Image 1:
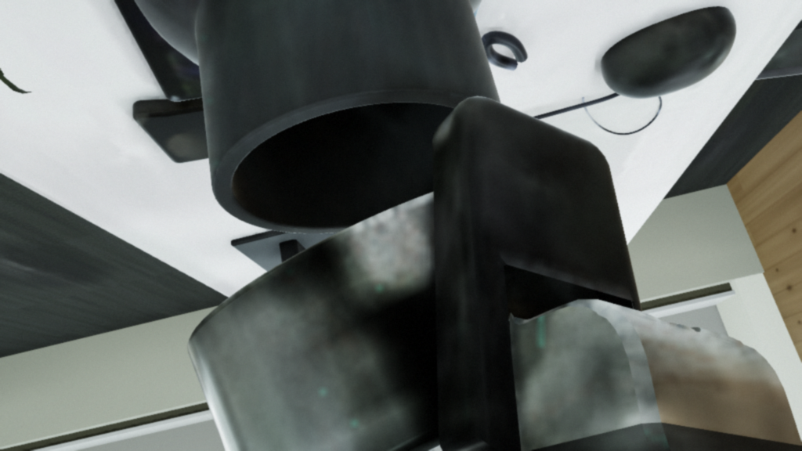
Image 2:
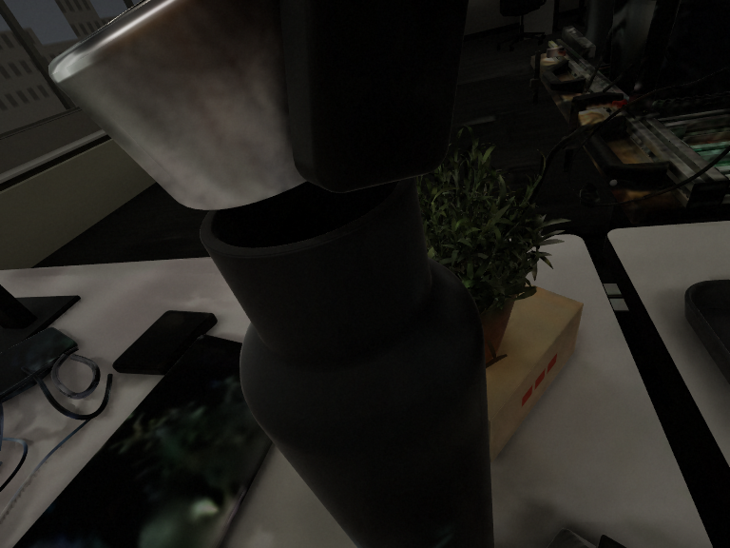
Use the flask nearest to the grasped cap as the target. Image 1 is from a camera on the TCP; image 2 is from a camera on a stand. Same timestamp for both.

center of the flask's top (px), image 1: x=365, y=177
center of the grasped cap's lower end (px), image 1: x=375, y=269
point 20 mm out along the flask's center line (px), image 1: x=389, y=294
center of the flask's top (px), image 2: x=305, y=191
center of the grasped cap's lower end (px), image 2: x=295, y=107
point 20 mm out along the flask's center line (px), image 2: x=269, y=93
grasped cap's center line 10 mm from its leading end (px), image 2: x=265, y=53
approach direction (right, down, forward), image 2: [0.23, 0.77, 0.60]
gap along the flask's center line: 16.7 mm
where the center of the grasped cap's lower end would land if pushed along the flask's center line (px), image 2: x=321, y=187
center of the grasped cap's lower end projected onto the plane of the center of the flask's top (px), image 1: x=355, y=169
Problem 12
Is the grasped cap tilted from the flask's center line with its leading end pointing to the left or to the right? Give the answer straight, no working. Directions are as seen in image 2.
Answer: right
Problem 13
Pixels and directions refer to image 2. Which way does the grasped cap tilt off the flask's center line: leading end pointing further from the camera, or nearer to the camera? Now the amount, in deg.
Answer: further, 9°
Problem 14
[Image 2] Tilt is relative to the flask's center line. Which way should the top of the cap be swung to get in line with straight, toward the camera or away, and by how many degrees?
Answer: Away from the camera, 9°
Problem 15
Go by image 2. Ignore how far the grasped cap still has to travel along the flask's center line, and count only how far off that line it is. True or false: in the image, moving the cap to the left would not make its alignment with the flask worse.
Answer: True
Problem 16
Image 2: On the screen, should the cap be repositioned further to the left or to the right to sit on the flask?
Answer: It should be repositioned further to the left.
